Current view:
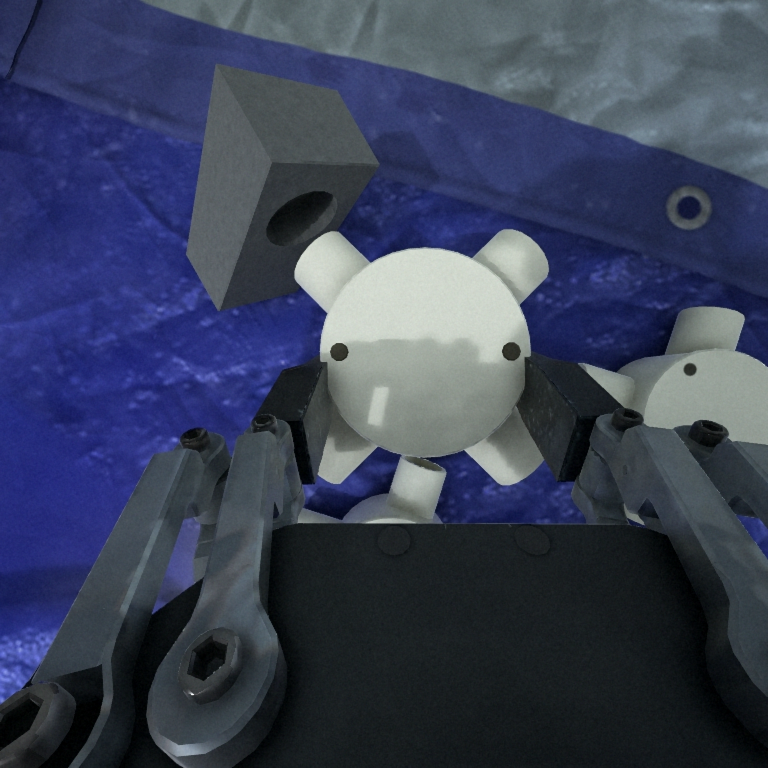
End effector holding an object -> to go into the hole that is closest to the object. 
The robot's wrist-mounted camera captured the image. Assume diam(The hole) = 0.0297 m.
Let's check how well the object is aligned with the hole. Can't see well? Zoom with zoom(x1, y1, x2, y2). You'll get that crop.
zoom(160, 20, 550, 410)
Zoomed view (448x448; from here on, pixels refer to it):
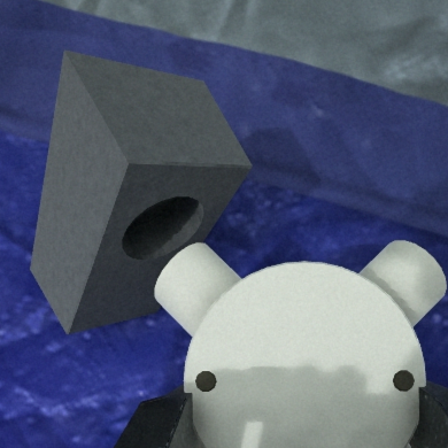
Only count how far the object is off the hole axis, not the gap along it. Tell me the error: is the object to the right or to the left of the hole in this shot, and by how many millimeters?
To the left, 2.0 millimeters
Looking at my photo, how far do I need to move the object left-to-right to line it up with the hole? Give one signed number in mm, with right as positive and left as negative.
+2.0 mm
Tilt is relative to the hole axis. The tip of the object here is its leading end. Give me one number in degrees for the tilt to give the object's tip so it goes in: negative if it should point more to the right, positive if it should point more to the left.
-15°
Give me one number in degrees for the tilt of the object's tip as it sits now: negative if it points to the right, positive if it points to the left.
+15°
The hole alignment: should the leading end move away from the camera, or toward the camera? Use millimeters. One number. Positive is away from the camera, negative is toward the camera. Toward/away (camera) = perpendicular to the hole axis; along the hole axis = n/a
-0.4
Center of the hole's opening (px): (164, 230)
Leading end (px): (181, 272)
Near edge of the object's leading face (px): (172, 257)
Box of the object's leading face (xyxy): [153, 241, 208, 301]
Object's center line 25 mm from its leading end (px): (234, 325)
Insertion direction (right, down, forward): [-0.49, -0.87, 0.01]
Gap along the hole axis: 14.9 mm
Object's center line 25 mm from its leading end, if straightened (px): (218, 337)
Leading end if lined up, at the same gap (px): (186, 269)
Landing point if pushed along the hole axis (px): (159, 234)
